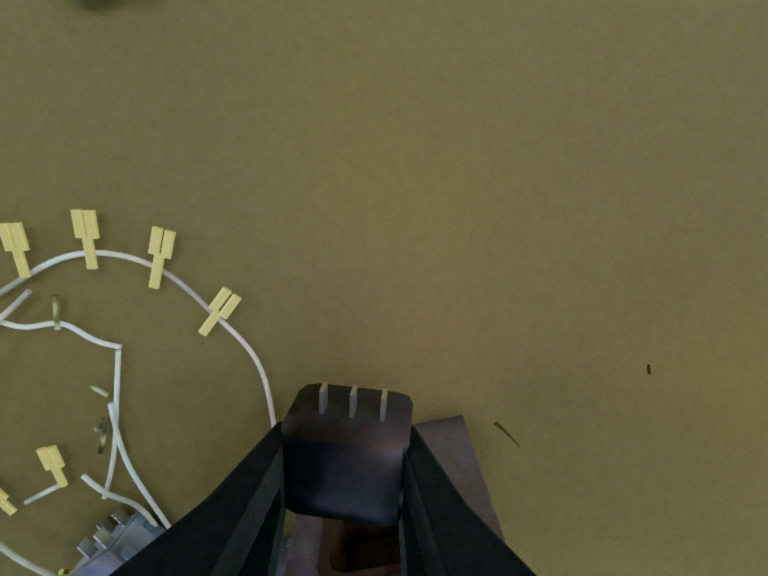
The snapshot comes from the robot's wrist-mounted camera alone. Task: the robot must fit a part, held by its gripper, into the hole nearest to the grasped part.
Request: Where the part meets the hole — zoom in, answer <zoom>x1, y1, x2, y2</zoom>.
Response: <zoom>260, 316, 520, 576</zoom>
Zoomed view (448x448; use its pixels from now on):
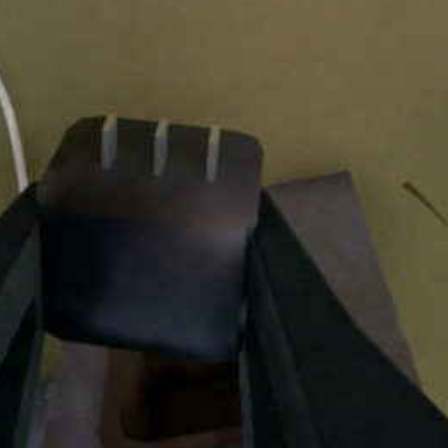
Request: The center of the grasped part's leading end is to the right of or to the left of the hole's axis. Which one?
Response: Left
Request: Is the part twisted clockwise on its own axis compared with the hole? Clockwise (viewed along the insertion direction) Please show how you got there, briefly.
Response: Across its leading end, its midline runs from [57, 276] to [250, 302]
Matched to the hole, that would run from [53, 287] to [250, 291]
So it's rolled about 8° clockwise
Answer: Yes
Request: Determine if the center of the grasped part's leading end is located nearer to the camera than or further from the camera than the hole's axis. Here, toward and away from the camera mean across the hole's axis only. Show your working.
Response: Leading end at [152, 289], hole at [212, 366]
Gap along the axis ≈ 27.3 mm
Pushed straight in, it lands at [192, 429]
Its miss has a component of 52.4 px nearer to the camera
Scale that way ≈ 5.22 px/mm
Offset = 52.4 / 5.22 = 10.0 mm
Answer: Nearer
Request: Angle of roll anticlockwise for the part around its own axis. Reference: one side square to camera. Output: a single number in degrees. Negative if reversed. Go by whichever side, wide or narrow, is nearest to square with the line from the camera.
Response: -10
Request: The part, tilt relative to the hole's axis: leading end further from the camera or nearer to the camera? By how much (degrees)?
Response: Further, 7 degrees
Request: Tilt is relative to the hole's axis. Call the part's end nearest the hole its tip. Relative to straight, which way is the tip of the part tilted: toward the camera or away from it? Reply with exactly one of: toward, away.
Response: away
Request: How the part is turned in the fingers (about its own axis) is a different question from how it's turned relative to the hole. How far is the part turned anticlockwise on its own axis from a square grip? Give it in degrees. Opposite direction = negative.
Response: -9
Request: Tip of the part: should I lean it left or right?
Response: Right.
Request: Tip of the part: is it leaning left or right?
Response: Left.
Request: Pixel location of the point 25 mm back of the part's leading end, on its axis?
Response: [156, 143]
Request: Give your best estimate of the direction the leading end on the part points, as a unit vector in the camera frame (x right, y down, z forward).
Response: [-0.05, 0.93, 0.35]
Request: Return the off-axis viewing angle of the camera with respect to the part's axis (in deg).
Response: 44 degrees
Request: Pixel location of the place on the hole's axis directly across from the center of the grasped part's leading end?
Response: [177, 234]
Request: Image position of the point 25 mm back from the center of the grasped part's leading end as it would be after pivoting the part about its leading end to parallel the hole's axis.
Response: [110, 140]
